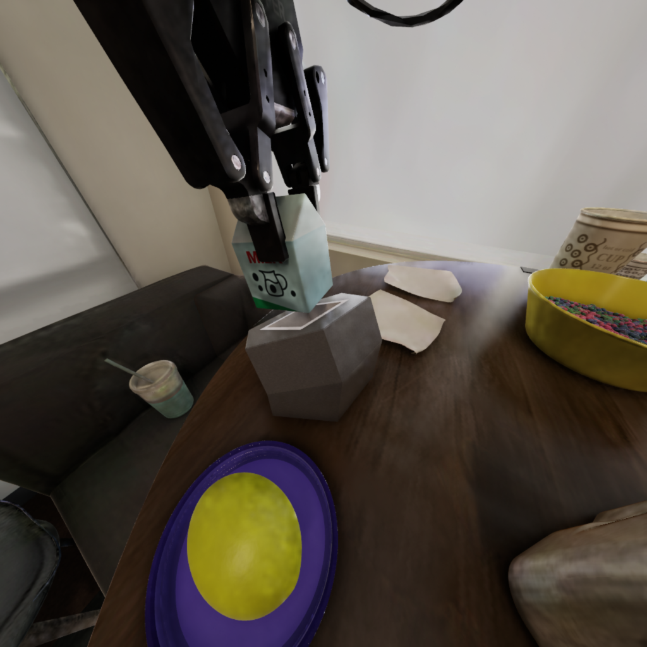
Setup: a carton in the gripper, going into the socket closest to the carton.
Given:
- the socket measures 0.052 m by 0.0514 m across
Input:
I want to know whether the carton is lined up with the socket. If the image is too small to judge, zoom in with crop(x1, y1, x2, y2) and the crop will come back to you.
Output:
crop(240, 220, 370, 350)
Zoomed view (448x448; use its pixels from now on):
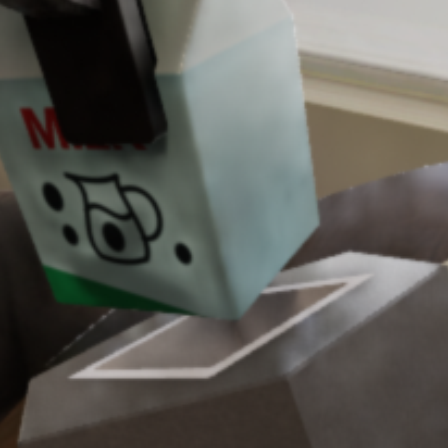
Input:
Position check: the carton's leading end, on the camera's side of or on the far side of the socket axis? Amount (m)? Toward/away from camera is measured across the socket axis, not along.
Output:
Can't tell exactly from this view: probably between 0.0060 m to the camera's side and 0.0060 m to the far side. A closer look or another angle would help.
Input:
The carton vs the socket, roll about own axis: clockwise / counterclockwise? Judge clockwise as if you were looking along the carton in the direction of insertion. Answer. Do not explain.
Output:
Counterclockwise
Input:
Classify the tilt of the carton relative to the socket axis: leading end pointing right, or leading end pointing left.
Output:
Left
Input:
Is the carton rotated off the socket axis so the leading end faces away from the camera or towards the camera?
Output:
Away
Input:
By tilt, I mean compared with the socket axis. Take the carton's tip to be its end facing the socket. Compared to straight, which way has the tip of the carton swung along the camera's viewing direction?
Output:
Away from the camera
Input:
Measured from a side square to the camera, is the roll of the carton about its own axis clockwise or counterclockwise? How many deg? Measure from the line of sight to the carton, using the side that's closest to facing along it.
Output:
35° clockwise
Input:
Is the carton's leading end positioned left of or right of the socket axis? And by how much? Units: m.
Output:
0.0001 m left
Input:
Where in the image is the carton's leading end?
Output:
(194, 264)
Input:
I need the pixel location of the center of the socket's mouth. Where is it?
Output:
(218, 326)
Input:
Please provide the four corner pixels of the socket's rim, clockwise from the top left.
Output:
(88, 371), (222, 298), (351, 281), (212, 367)
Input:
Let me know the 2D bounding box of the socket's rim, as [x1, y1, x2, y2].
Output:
[88, 281, 351, 371]
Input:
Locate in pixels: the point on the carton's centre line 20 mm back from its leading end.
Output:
(176, 190)
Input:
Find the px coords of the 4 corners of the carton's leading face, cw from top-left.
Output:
(56, 307), (160, 218), (320, 225), (240, 327)
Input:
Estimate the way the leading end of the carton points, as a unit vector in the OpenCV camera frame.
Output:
[0.15, 0.81, 0.57]
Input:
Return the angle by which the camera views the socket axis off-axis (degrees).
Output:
78
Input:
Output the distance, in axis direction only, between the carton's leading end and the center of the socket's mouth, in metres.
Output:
0.0174
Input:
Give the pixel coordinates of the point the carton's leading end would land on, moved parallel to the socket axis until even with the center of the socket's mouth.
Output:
(218, 326)
